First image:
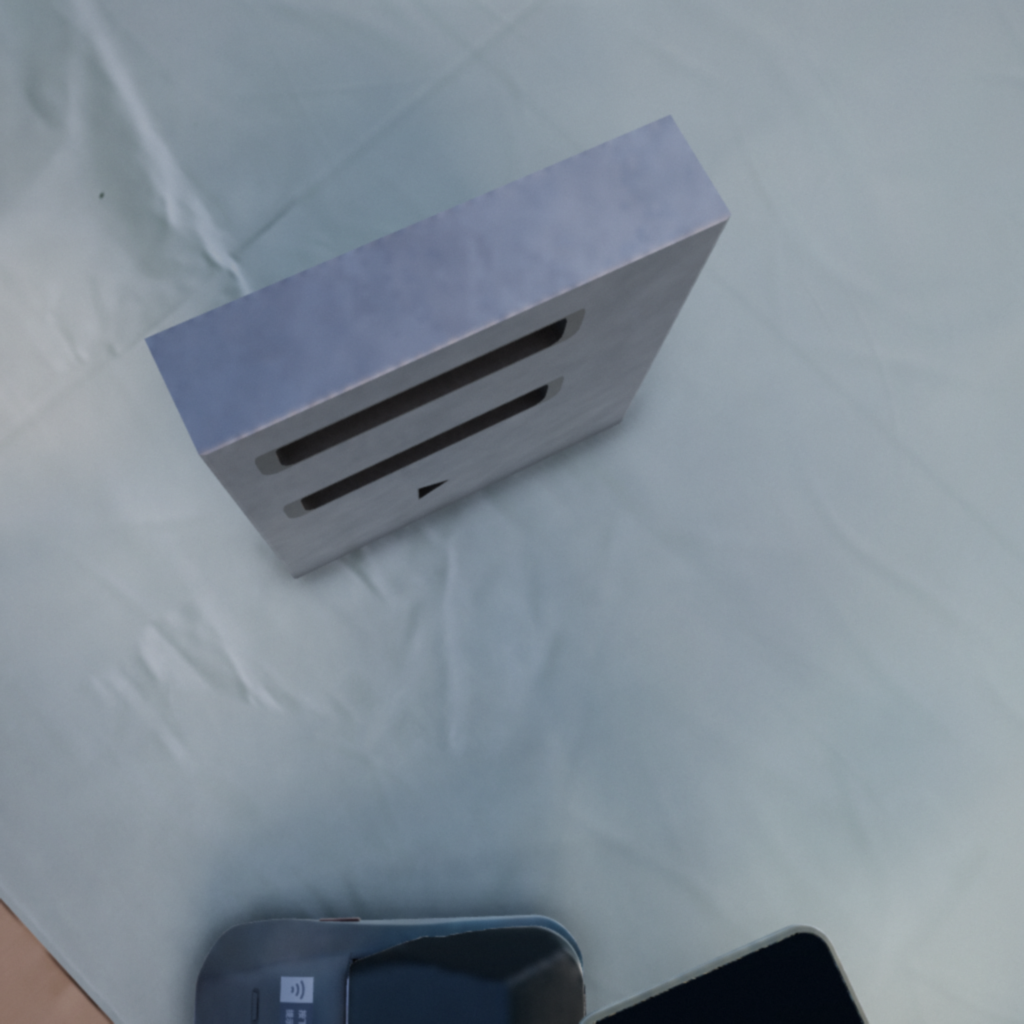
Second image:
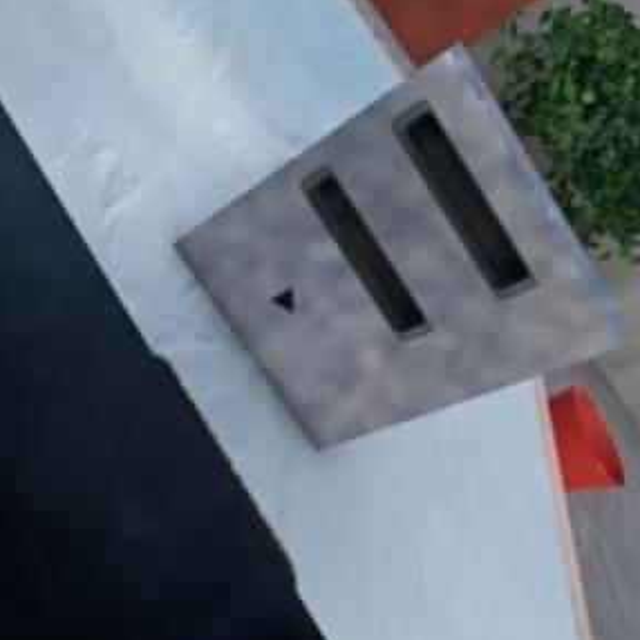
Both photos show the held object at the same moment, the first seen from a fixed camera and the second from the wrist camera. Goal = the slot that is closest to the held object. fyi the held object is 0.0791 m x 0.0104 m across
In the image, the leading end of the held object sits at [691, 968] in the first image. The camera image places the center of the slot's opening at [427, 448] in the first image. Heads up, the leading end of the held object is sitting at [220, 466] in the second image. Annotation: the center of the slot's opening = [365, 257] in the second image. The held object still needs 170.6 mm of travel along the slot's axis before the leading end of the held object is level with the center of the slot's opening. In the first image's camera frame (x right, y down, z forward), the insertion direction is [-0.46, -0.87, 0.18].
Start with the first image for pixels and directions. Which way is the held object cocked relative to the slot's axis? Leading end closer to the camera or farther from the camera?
farther
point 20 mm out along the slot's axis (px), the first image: [456, 503]
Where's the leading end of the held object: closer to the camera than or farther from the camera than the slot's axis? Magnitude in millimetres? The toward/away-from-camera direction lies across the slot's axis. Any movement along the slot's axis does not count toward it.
0.9 mm farther
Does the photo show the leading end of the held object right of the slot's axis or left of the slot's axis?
left
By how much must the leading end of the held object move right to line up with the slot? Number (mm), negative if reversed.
1.4
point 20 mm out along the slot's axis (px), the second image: [355, 272]
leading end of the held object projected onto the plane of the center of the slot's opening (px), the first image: [423, 450]
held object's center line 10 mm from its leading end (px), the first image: [706, 1004]
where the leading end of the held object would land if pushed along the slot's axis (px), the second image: [362, 256]
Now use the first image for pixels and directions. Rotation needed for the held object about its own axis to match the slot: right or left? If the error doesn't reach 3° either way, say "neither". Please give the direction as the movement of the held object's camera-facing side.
neither
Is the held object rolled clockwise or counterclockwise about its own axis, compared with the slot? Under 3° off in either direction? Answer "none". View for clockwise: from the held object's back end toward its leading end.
none
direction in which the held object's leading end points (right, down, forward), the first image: [-0.36, -0.86, 0.35]
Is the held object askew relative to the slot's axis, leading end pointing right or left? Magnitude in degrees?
5.2° right
